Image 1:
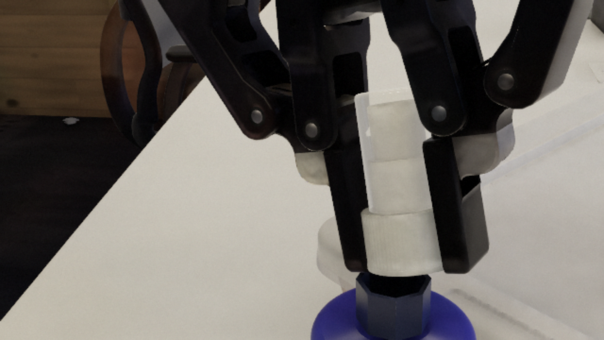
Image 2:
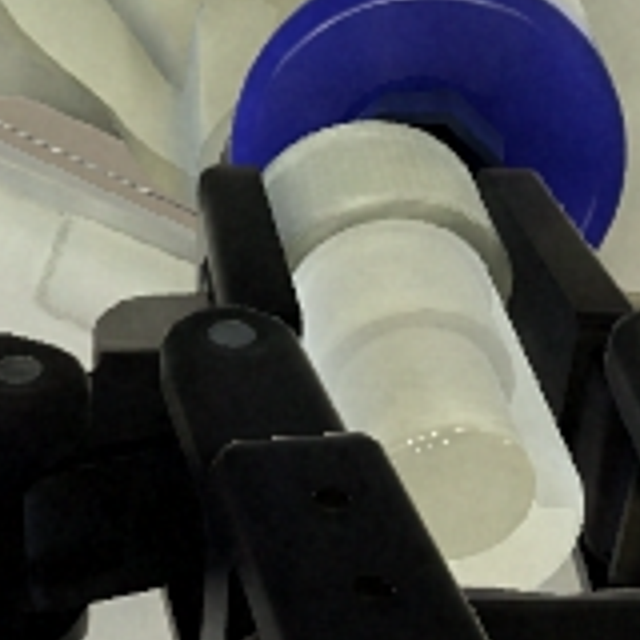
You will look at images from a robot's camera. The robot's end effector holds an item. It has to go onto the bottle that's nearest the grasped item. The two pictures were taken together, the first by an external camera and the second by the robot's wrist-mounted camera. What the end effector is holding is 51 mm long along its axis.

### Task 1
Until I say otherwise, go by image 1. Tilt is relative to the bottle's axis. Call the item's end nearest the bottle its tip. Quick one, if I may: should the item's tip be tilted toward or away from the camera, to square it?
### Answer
Away
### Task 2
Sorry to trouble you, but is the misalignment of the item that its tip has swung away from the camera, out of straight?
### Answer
No
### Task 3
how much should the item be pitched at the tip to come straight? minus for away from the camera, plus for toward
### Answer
-18.7°
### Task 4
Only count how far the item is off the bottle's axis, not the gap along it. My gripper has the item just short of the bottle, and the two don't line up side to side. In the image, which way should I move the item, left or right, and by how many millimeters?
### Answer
Left, 6.3 mm
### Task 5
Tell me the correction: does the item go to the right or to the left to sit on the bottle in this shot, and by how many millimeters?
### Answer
To the left, 6.3 millimeters
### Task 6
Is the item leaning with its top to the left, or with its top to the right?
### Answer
Top to the left
